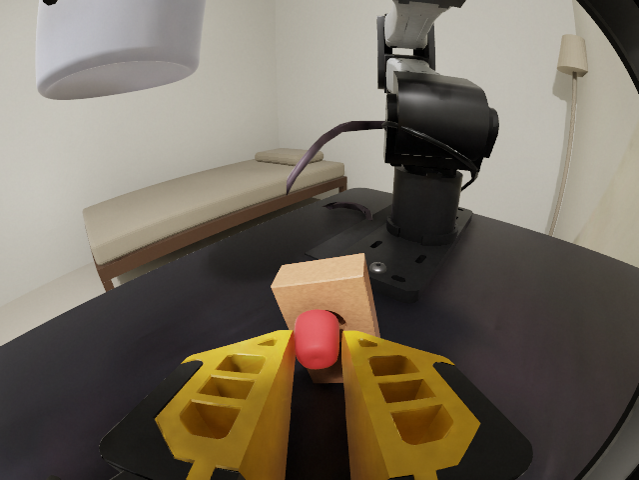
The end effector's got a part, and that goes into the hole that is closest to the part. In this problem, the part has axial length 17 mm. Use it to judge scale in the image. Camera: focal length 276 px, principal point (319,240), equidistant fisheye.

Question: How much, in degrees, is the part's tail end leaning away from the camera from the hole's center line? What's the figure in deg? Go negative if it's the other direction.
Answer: 2

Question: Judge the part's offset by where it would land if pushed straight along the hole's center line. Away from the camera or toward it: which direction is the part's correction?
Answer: Away from the camera.
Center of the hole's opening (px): (323,328)

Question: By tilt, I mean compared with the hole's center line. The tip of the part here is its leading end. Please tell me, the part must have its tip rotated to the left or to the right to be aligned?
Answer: To the right.

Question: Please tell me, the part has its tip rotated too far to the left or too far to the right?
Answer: Too far to the left.
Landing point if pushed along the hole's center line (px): (318,320)

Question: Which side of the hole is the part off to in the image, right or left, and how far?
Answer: Left, 2.8 mm

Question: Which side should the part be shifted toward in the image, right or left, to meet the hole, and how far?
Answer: Right, 2.8 mm
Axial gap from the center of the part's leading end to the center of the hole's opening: 2.1 mm
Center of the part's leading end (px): (317,323)
